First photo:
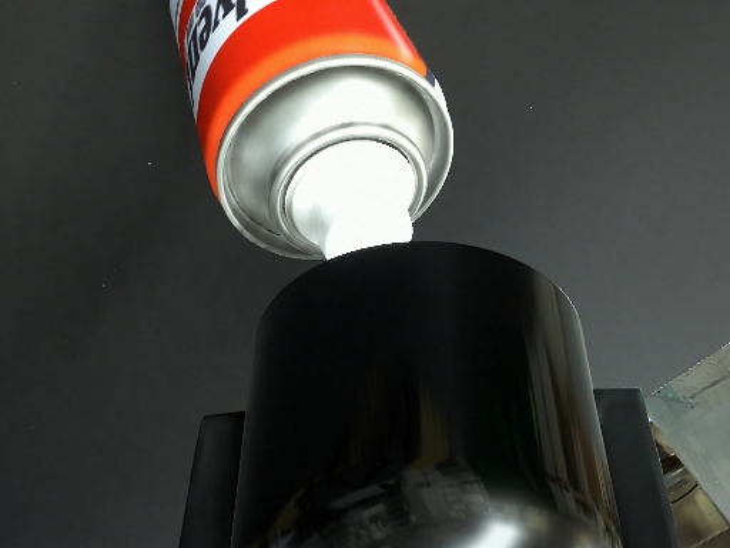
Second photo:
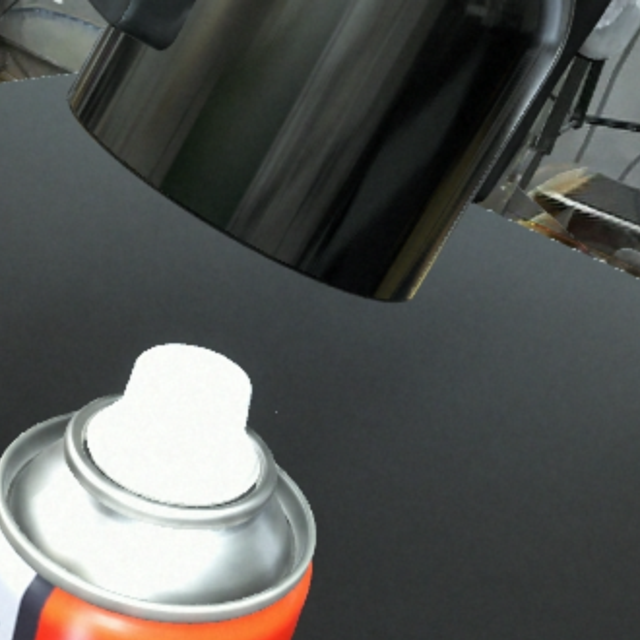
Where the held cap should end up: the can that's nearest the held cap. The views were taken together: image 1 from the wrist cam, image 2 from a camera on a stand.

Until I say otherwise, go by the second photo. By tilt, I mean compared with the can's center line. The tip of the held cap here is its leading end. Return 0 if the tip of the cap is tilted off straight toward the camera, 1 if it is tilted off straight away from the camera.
0

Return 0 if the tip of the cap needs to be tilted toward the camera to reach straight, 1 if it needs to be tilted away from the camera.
1

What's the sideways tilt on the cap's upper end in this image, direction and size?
Right, 14°

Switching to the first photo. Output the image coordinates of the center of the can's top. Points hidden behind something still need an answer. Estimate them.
(369, 242)

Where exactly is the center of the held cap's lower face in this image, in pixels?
(416, 358)

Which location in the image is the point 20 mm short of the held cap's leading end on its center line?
(421, 467)

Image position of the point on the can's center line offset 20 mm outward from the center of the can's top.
(401, 319)

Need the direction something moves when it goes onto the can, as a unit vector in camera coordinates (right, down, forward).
[-0.27, -0.68, 0.69]

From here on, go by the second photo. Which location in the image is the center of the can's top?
(195, 372)

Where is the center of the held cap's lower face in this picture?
(246, 192)

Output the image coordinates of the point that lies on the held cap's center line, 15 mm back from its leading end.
(302, 95)

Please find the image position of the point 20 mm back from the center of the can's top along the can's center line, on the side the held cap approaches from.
(229, 250)

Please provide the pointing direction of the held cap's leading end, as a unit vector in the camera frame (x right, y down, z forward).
[-0.51, 0.81, 0.28]

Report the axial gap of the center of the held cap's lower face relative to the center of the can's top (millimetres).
28.9

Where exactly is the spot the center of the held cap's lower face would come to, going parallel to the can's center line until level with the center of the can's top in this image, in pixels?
(196, 372)

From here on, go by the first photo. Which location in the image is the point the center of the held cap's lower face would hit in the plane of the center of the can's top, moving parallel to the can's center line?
(368, 242)
